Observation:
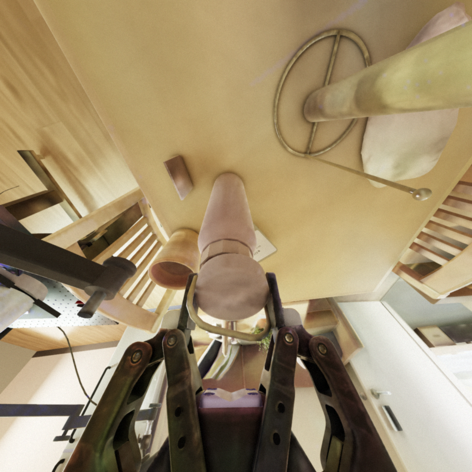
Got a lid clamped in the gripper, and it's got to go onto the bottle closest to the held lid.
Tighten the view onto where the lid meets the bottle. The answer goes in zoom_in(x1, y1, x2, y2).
zoom_in(170, 210, 330, 370)
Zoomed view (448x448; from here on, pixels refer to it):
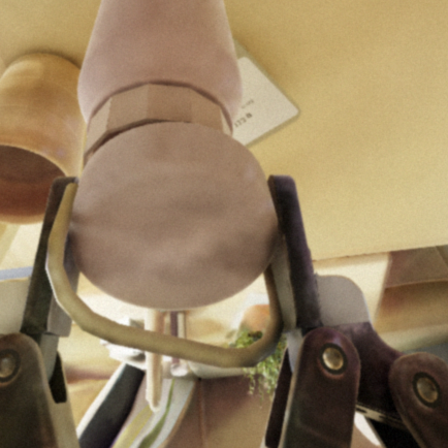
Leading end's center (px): (173, 198)
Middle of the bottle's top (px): (159, 174)
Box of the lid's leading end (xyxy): [78, 120, 267, 260]
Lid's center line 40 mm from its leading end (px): (172, 328)
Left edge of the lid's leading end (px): (78, 197)
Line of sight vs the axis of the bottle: 51°
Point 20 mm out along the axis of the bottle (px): (158, 227)
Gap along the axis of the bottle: 11.5 mm
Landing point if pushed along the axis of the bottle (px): (173, 169)
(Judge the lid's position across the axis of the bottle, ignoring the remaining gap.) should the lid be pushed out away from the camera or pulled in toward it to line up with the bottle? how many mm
pushed out away from the camera, 2.8 mm
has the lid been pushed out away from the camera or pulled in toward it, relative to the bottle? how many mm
pulled in toward the camera, 2.8 mm
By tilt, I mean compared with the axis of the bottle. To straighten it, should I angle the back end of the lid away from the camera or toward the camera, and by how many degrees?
Away from the camera, 9 degrees
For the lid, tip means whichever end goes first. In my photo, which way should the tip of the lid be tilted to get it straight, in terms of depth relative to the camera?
Toward the camera
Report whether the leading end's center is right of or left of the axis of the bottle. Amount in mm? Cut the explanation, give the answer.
Right, 4.7 mm
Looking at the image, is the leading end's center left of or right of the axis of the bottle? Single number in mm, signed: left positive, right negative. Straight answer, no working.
-4.7
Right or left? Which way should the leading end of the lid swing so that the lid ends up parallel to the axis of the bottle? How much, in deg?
Left, 1°
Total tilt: 9°
